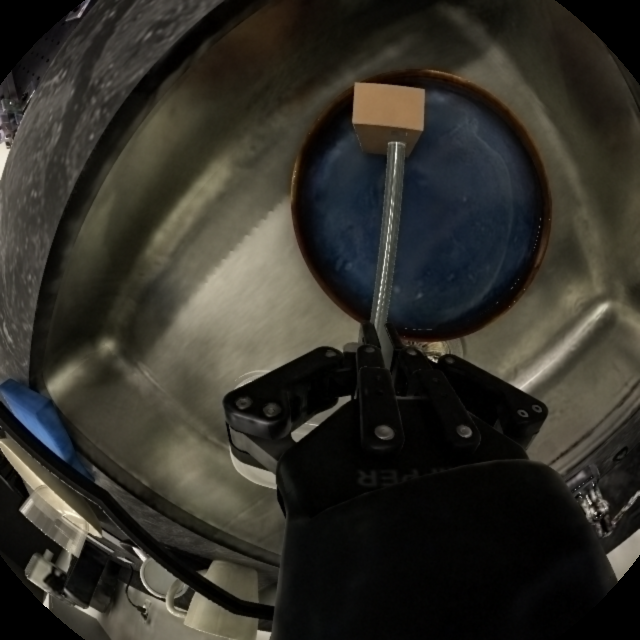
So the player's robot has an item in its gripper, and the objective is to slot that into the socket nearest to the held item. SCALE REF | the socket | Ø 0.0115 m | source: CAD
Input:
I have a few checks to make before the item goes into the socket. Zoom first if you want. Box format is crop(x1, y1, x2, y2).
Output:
crop(340, 110, 440, 210)
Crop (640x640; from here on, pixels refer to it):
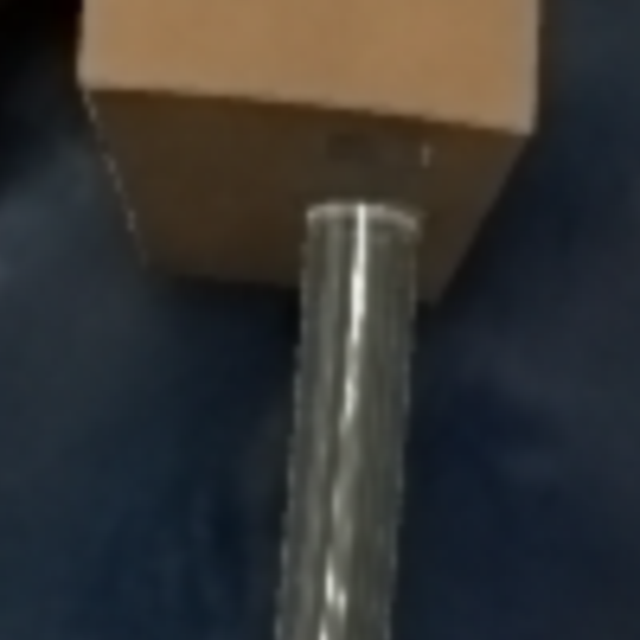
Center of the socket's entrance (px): (363, 208)
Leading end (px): (362, 220)
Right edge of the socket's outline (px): (426, 216)
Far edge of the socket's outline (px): (362, 222)
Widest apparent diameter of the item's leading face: 111 px
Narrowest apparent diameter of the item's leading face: 32 px
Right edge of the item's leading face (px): (418, 226)
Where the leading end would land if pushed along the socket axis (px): (364, 192)
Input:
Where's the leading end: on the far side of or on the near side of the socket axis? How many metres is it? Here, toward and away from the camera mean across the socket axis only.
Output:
Can't tell exactly from this view: probably between 0.0140 m to the near side and 0.0020 m to the near side. A closer look or another angle would help.
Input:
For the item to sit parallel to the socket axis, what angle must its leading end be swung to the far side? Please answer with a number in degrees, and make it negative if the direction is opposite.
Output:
-5
